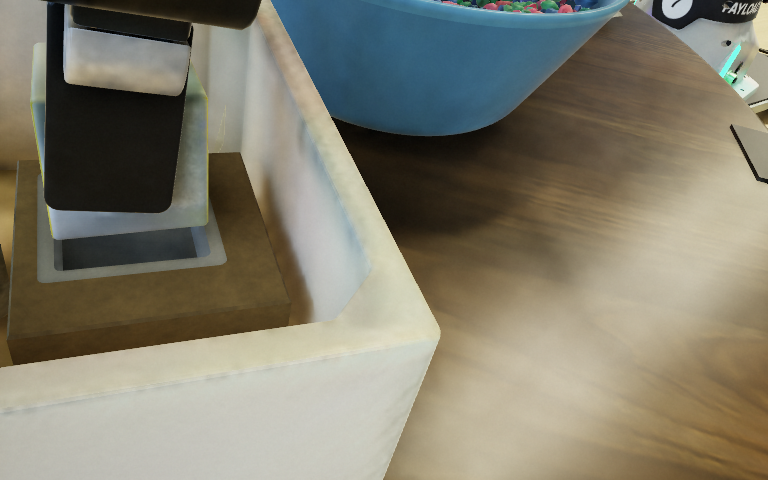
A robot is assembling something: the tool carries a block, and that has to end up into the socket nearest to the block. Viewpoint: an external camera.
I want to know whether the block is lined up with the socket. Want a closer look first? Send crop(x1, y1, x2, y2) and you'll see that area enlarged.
crop(0, 100, 270, 370)
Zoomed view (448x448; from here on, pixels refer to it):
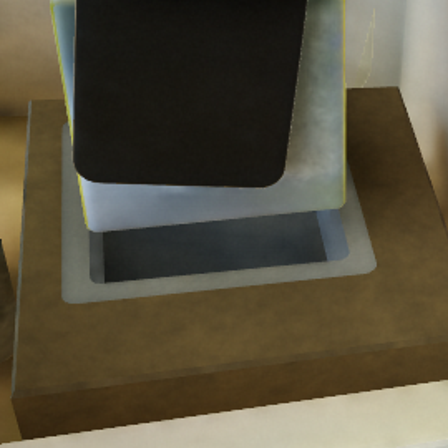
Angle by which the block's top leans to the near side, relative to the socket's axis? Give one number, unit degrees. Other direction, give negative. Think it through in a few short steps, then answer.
If it were straight, the block would be seen about 52° from end-on
It's seen about 59° from end-on
Its top leans 59 - 52 = 7° to the far side, so its lower end points to the near side
Final answer: -7
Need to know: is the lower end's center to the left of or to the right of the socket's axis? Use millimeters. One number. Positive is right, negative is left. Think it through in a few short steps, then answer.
Lower end at (212, 160), socket at (215, 193)
Gap along the axis ≈ 5.3 mm
Pushed straight in, it lands at (214, 191)
Its miss has a component of 0.6 px left
Scale that way ≈ 8.01 px/mm
Offset = 0.6 / 8.01 = 0.1 mm
Final answer: -0.1
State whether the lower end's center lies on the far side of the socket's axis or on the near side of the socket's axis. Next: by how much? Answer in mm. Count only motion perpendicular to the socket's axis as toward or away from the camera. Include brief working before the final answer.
Lower end at (212, 160), socket at (215, 193)
Gap along the axis ≈ 5.3 mm
Pushed straight in, it lands at (214, 191)
Its miss has a component of 1.9 px to the far side
Scale that way ≈ 4.79 px/mm
Offset = 1.9 / 4.79 = 0.4 mm
Final answer: far side, 0.4 mm
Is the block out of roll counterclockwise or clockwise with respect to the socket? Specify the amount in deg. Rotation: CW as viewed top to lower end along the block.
0°
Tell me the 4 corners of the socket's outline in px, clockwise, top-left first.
(87, 131), (317, 120), (351, 259), (87, 284)
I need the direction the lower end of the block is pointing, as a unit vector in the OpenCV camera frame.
[-0.13, 0.82, 0.56]
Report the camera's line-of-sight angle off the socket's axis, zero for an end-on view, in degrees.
50°
